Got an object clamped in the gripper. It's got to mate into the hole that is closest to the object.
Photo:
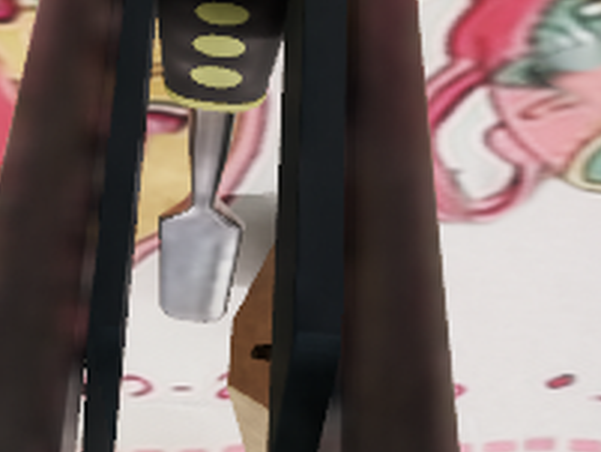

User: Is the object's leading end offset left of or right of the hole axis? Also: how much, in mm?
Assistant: Left, 9.3 mm

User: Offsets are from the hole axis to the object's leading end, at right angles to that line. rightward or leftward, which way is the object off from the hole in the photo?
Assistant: leftward

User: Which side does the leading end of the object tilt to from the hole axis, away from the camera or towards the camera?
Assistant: Away

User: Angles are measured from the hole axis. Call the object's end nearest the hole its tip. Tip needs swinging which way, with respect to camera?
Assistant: Toward the camera.

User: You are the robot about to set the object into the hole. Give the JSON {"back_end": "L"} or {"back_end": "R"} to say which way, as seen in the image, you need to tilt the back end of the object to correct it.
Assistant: {"back_end": "L"}

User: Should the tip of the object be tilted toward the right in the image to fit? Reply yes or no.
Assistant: yes

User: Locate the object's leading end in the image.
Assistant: [191, 320]

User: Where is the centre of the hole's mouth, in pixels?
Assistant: [288, 353]

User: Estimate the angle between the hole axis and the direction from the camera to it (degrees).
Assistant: 26.8°

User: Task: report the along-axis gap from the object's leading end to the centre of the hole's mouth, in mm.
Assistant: 11.6 mm

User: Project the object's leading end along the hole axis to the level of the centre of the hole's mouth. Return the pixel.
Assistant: [206, 370]

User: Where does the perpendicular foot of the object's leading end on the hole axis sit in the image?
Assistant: [277, 303]
